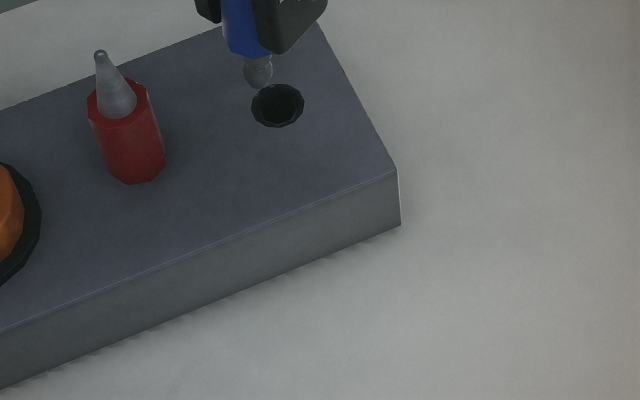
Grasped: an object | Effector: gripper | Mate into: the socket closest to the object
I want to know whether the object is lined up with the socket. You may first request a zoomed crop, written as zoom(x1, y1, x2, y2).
zoom(160, 0, 350, 190)
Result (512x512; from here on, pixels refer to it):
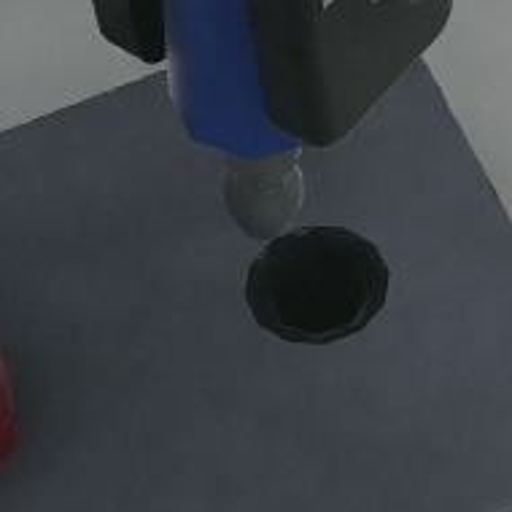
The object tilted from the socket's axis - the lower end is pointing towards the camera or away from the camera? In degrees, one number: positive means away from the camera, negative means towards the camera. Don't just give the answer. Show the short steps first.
If it were straight, the object would be seen about 37° from end-on
It's seen about 43° from end-on
Its upper end leans 43 - 37 = 6° away from the camera, so its lower end points towards the camera
Final answer: -6
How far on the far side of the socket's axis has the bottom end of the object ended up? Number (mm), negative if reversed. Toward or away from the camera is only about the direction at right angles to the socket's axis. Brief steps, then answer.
Lower end at (264, 223), socket at (316, 284)
Gap along the axis ≈ 18.0 mm
Pushed straight in, it lands at (285, 324)
Its miss has a component of 33.4 px towards the camera
Scale that way ≈ 7.78 px/mm
Offset = 33.4 / 7.78 = 4.3 mm
Final answer: -4.3
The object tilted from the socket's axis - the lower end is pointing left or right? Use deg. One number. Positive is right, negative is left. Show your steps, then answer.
Lower end at (264, 223)
10 mm back along its center line: (261, 154)
If it were straight, that would be at (251, 163)
The difference has a component of 10.8 px right
At about 10.15 px/mm, that's 10.8 / 10.15 = 1.1 mm
Its upper end leans asin(1.1 / 10) = 6° that way, so its lower end points left
Final answer: -6
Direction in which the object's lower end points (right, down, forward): [0.00, 0.62, 0.79]
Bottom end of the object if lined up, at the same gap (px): (297, 182)
